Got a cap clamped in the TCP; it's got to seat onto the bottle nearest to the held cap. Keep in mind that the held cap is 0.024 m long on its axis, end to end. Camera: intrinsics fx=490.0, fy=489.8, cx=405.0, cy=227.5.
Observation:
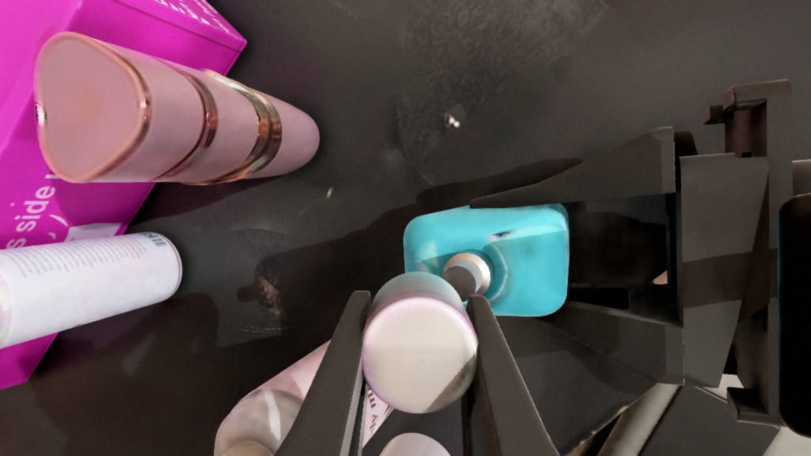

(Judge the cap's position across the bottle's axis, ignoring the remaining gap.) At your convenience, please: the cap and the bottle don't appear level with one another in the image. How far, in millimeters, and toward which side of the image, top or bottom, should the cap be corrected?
Toward the top, 2.8 mm
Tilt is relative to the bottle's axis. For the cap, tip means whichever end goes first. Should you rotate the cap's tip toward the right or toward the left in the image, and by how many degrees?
Toward the right, 18°
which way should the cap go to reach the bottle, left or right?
right
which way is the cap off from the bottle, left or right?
left
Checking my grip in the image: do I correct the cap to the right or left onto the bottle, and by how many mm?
Right, 3.2 mm
